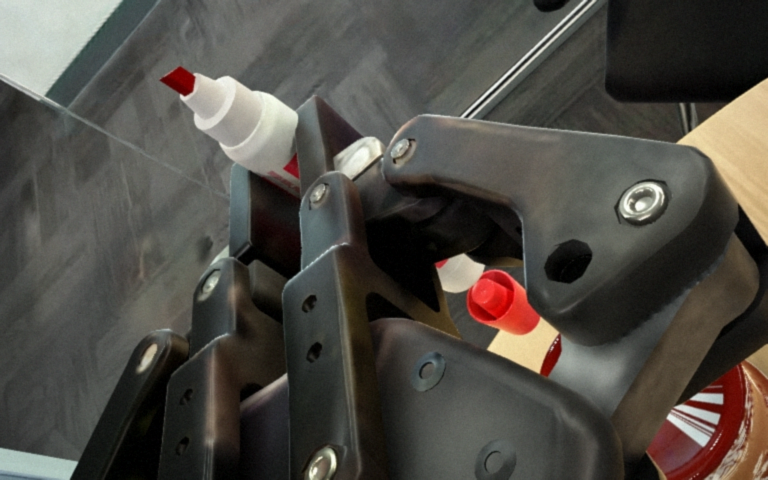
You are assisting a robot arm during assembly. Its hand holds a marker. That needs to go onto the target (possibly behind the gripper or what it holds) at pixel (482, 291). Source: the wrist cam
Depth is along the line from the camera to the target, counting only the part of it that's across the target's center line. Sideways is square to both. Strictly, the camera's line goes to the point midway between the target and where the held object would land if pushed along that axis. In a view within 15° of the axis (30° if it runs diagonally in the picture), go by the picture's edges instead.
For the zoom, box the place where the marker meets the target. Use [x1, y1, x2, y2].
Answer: [440, 220, 560, 340]
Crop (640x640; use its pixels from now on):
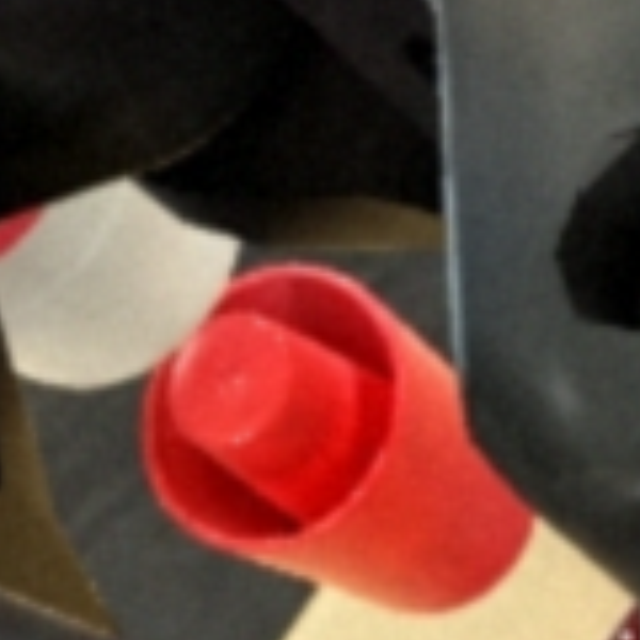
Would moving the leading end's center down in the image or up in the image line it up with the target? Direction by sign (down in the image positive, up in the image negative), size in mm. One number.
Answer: 3.0
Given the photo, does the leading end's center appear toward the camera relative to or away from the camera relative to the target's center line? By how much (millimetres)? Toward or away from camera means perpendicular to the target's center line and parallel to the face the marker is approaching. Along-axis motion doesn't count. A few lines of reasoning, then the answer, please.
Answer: Leading end at (109, 244), target at (225, 378)
Gap along the axis ≈ 18.7 mm
Pushed straight on, it lands at (271, 349)
Its miss has a component of 22.1 px toward the camera
Scale that way ≈ 13.19 px/mm
Offset = 22.1 / 13.19 = 1.7 mm
=> toward, 1.7 mm
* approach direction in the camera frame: [0.61, 0.37, 0.70]
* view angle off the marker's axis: 38°
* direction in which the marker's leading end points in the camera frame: [0.60, 0.37, 0.71]
